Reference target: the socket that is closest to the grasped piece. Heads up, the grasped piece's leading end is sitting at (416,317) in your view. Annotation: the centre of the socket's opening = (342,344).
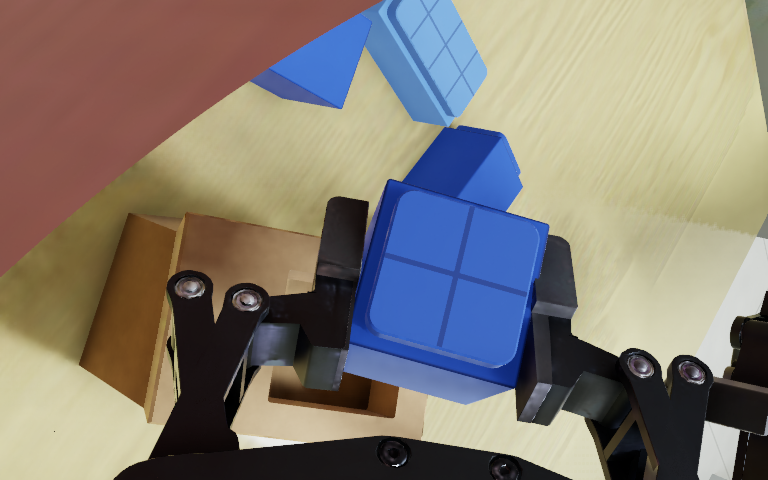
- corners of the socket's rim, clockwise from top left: (289,269), (412,291), (394,418), (267,402)
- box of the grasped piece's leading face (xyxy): [328, 232, 498, 405]
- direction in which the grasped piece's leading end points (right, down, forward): [-0.12, 0.26, 0.96]
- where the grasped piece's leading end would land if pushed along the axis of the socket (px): (373,319)
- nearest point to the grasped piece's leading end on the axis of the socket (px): (380,346)
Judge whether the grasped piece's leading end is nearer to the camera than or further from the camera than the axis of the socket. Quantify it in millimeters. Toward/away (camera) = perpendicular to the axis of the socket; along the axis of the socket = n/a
8 mm further
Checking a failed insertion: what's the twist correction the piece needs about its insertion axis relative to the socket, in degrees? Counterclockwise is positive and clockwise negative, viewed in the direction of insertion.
8°
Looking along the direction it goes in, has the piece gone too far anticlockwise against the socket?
No
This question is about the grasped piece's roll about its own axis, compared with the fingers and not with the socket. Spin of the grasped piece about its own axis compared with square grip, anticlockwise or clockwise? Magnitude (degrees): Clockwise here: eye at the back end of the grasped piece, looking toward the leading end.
6° clockwise
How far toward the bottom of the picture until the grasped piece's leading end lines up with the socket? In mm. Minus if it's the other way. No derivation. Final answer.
6
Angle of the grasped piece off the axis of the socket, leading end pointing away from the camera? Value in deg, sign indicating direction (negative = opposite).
10
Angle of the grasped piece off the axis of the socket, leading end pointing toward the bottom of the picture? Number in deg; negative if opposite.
9
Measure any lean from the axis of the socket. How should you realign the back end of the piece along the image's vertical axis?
Tilt it down
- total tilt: 13°
